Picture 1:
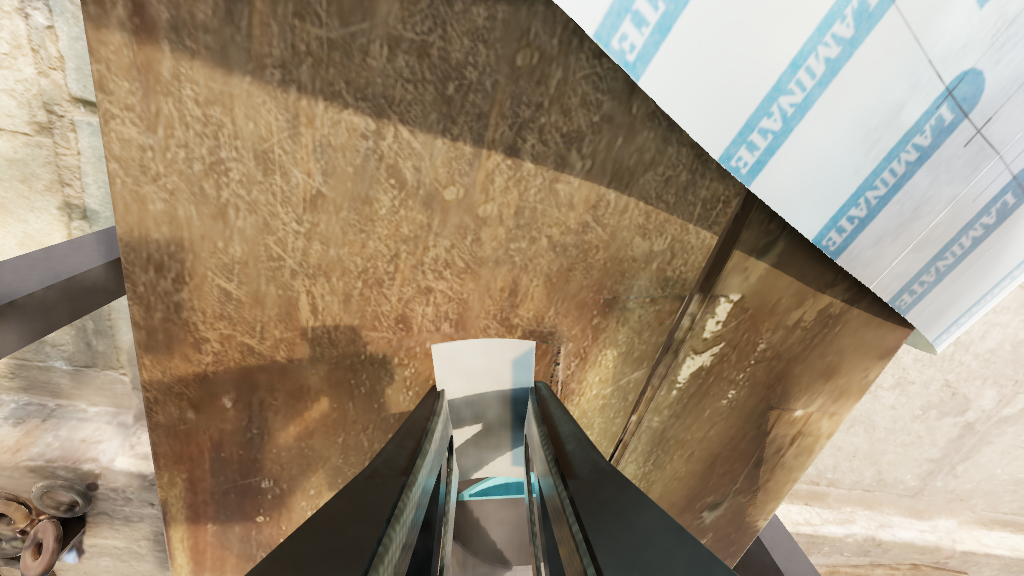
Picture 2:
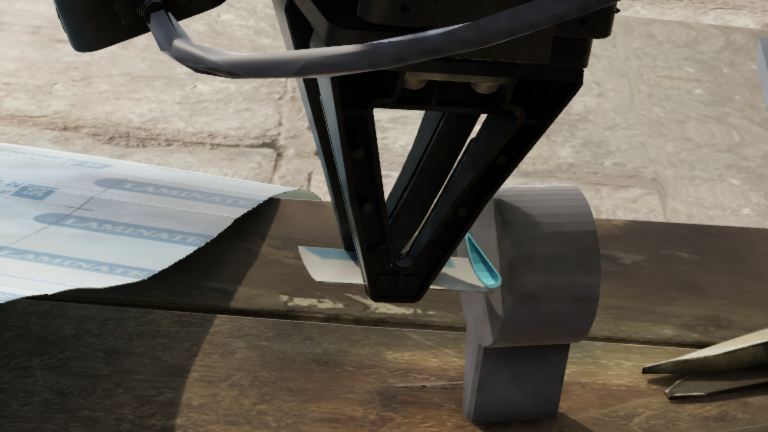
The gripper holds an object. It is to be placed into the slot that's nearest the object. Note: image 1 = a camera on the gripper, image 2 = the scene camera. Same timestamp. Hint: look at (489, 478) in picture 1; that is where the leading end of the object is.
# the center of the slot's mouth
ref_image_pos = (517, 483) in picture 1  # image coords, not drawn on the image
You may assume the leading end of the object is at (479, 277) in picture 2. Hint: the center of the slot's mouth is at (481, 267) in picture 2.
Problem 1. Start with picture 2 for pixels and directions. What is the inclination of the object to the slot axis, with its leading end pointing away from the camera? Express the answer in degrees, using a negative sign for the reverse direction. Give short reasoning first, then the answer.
Leading end at (479, 277)
50 mm back along its center line: (307, 266)
If it were straight, that would be at (304, 284)
The difference has a component of 2.3 px nearer to the camera
At about 0.89 px/mm, that's 2.3 / 0.89 = 2.6 mm
Its rear end leans asin(2.6 / 50) = 3° that way, so its leading end points further from the camera
Answer: 3

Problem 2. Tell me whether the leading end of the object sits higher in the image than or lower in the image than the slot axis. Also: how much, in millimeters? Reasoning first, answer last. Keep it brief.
Leading end at (479, 277), slot at (481, 267)
Gap along the axis ≈ 3.2 mm
Pushed straight in, it lands at (490, 277)
Its miss has a component of 10.8 px toward the bottom of the picture
Scale that way ≈ 3.58 px/mm
Offset = 10.8 / 3.58 = 3.0 mm
Answer: lower, 3.0 mm

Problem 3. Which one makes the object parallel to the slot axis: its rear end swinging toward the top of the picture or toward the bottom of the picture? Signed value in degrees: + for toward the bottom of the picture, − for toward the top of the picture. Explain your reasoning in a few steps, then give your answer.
Leading end at (479, 277)
50 mm back along its center line: (307, 266)
If it were straight, that would be at (304, 284)
The difference has a component of 18.5 px toward the top of the picture
At about 3.7 px/mm, that's 18.5 / 3.7 = 5.0 mm
Its rear end leans asin(5.0 / 50) = 6° that way, so its leading end points toward the bottom of the picture
Answer: 6

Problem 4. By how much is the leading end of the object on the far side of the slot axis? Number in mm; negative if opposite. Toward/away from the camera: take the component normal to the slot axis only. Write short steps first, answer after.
Picture 2: leading end at (479, 277), slot at (481, 267)
Picture 1: leading end at (489, 478), slot at (517, 483)
Let g be the gap along the axis, d the offset away from picture 2's camera, and s the offset downward in picture 2
s ≈ 3.0 mm
In picture 2 it looks 0.8 mm out along the axis: 0.95 g + 0.32 d = 0.8
In picture 1 it looks -7.8 mm across the axis (right is positive): 0.87 d - 0.5 s = -7.8
Solving: g = 3.3 mm, d = -7.2 mm
Answer: -7.2
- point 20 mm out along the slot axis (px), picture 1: (517, 432)
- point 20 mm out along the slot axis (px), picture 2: (413, 269)
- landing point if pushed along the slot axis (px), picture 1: (490, 486)
